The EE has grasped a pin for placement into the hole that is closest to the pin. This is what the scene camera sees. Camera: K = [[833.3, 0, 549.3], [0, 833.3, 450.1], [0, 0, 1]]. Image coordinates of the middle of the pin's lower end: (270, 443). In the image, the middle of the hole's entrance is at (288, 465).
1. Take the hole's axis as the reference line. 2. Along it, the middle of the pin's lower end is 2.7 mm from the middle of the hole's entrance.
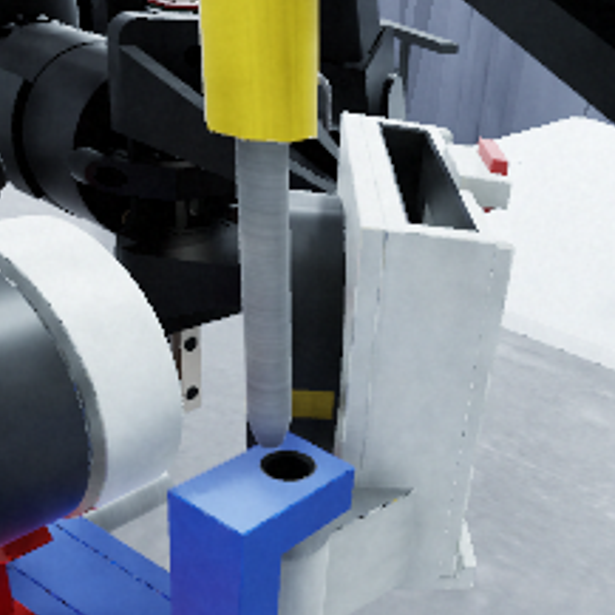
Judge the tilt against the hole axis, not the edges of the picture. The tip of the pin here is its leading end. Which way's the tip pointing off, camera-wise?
Toward the camera.

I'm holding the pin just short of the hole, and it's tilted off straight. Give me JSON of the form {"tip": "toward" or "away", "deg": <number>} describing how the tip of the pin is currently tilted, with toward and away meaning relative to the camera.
{"tip": "toward", "deg": 2}

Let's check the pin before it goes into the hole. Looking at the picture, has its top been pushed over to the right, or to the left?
Left

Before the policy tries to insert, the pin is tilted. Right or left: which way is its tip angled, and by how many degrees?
Right, 3 degrees

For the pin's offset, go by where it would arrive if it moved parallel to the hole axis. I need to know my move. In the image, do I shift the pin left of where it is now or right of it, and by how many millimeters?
Right of it, 3 mm

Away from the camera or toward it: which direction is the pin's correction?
Toward the camera.

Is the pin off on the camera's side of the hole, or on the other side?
the other side
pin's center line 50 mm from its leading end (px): (261, 136)
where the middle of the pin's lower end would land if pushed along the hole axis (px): (269, 456)
